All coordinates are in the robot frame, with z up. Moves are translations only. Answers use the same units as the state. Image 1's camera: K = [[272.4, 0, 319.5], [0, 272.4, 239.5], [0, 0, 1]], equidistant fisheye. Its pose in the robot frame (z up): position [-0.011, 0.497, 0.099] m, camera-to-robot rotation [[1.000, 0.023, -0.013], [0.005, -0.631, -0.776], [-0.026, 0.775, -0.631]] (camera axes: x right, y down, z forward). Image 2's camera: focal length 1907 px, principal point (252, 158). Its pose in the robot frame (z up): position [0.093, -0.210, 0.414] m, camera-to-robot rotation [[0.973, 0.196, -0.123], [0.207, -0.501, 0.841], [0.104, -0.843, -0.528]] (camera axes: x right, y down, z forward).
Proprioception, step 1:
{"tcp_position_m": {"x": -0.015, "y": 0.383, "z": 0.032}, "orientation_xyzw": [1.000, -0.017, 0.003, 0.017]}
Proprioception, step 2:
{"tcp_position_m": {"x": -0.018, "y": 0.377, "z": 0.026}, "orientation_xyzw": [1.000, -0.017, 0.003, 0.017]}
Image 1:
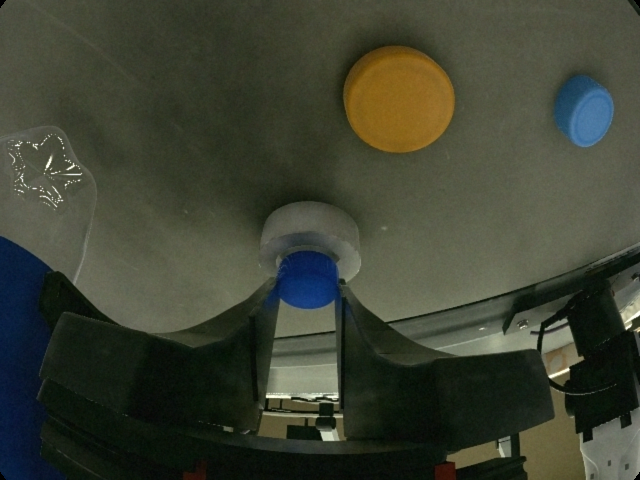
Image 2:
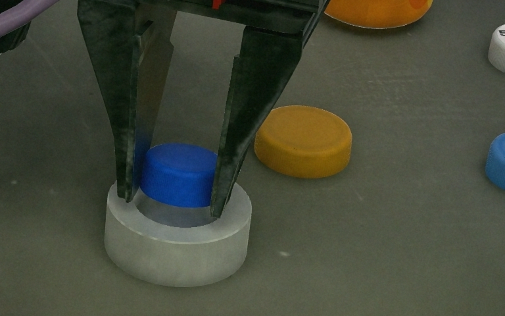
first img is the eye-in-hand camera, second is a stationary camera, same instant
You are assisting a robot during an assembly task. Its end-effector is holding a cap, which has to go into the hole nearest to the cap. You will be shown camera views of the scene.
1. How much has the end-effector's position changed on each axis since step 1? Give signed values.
{"x": -0.003, "y": -0.006, "z": -0.006}
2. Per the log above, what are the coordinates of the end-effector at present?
{"x": -0.018, "y": 0.377, "z": 0.026}
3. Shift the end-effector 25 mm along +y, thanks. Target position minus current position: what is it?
{"x": 0.000, "y": 0.025, "z": 0.000}
